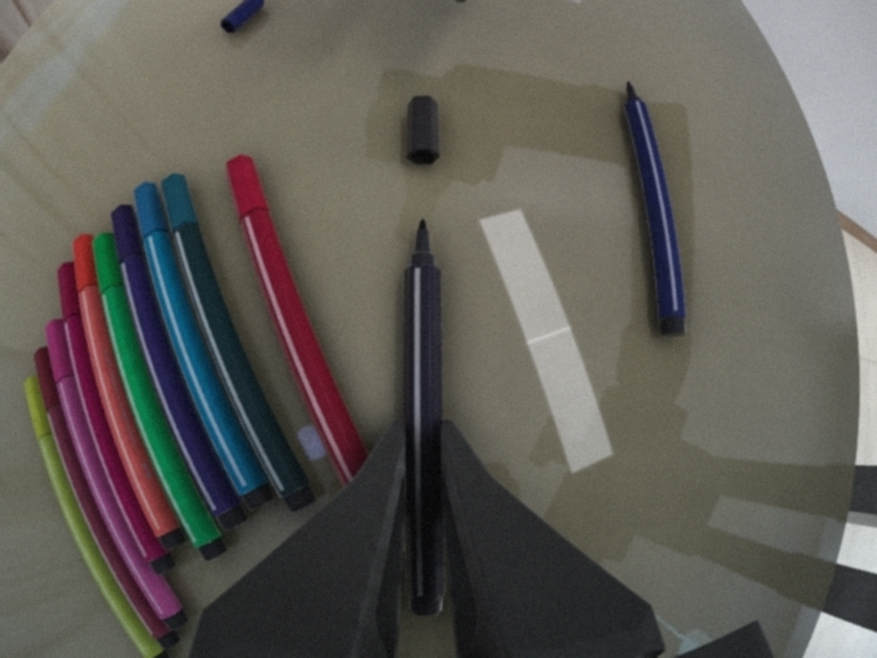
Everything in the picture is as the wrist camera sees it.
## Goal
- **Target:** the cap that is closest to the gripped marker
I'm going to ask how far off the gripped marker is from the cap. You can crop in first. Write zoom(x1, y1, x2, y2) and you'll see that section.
zoom(250, 110, 490, 350)
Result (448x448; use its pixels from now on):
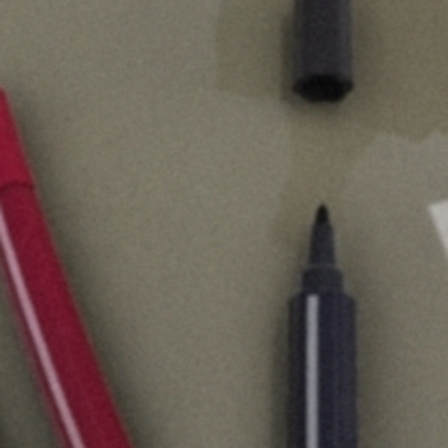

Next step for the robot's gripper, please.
It's lined up and straight, so push it straight in.

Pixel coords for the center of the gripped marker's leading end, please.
(322, 203)

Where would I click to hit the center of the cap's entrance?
(323, 88)

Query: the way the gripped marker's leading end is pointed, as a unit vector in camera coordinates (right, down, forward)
[-0.01, -0.97, 0.22]

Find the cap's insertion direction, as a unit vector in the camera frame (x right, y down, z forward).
[-0.02, -0.98, 0.20]

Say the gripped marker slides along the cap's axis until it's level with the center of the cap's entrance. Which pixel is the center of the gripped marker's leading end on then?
(321, 85)

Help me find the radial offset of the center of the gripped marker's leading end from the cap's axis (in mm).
1
